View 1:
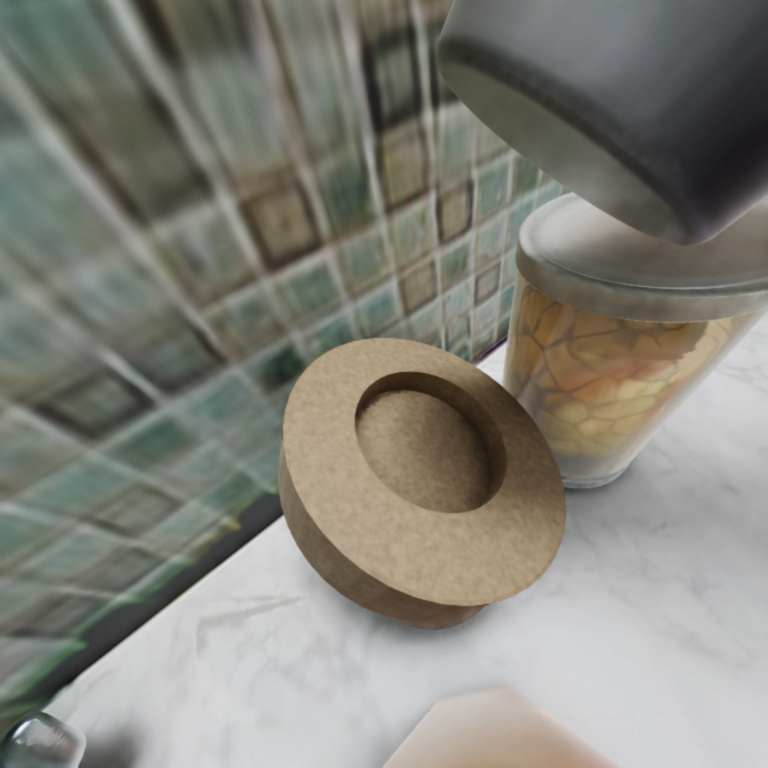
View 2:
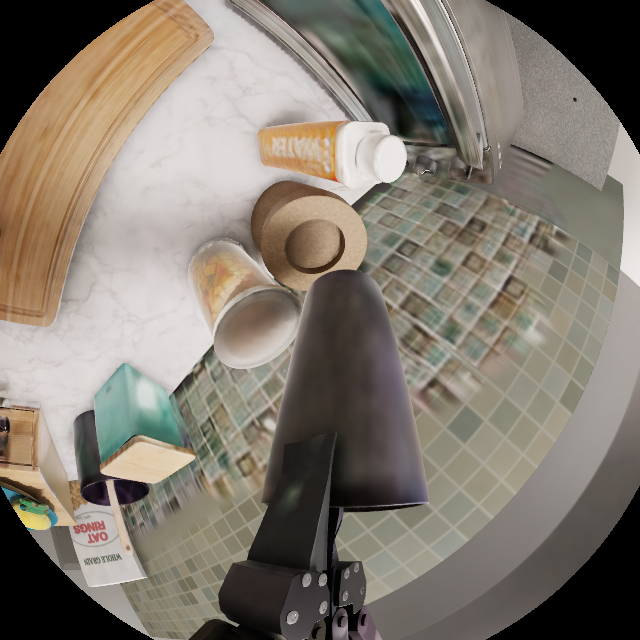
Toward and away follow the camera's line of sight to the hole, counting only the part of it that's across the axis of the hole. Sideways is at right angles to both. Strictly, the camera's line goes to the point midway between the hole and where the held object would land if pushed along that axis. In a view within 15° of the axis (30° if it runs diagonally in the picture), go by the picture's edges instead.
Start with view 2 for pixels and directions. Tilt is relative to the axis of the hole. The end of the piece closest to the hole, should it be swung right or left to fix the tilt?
It should be swung left.
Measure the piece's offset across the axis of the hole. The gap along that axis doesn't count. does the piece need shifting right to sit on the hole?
no
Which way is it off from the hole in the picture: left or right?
Right
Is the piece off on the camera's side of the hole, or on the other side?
the other side
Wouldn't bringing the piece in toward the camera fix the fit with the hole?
Yes
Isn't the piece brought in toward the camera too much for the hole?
No
